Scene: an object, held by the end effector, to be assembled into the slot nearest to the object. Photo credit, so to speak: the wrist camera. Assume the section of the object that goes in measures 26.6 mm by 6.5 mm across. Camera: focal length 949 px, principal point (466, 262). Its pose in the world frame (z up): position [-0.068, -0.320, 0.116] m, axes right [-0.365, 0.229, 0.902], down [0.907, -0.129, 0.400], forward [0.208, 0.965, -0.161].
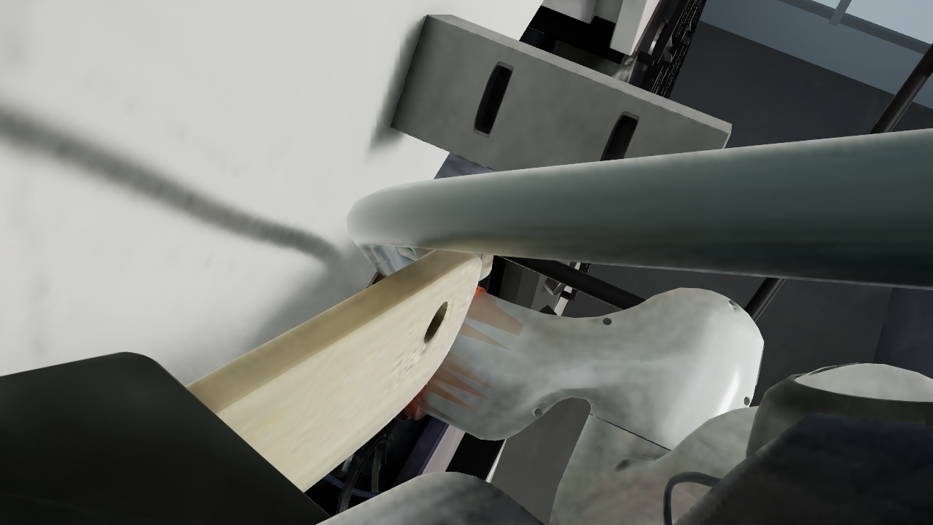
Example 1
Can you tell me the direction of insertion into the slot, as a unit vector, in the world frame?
[-0.13, 0.99, 0.00]
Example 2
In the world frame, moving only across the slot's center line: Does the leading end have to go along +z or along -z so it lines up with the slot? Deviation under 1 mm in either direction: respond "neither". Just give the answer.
neither
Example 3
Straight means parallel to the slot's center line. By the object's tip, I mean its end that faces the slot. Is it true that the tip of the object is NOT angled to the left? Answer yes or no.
yes
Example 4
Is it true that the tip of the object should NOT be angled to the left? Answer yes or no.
no
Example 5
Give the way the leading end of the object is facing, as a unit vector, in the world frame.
[-0.12, 0.99, 0.09]
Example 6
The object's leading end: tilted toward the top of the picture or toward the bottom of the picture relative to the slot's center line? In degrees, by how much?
Down, 2°
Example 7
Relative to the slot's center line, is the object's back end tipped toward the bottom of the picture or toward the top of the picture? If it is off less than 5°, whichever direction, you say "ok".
ok
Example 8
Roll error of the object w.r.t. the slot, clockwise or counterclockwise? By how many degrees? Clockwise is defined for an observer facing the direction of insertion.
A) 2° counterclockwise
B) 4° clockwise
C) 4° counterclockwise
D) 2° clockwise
D
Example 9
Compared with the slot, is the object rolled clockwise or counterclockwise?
Clockwise
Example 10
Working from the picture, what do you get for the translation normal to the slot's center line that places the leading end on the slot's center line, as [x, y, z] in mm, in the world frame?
[2.7, 0.3, 0.5]
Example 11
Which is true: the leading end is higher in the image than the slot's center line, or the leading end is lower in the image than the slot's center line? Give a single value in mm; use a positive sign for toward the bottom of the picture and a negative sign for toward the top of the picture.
-2.7
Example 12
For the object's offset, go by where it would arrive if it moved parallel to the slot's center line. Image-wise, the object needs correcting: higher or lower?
Lower
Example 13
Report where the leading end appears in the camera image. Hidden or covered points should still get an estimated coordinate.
(453, 304)
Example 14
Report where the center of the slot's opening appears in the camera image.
(615, 149)
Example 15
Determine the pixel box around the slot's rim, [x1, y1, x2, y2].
[597, 115, 636, 183]
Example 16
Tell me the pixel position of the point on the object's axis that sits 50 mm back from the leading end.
(308, 402)
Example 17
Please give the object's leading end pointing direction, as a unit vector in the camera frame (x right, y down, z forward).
[0.35, -0.20, 0.91]
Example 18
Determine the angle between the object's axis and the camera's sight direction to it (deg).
26°
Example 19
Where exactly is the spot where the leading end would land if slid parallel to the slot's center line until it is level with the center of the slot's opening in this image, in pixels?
(616, 142)
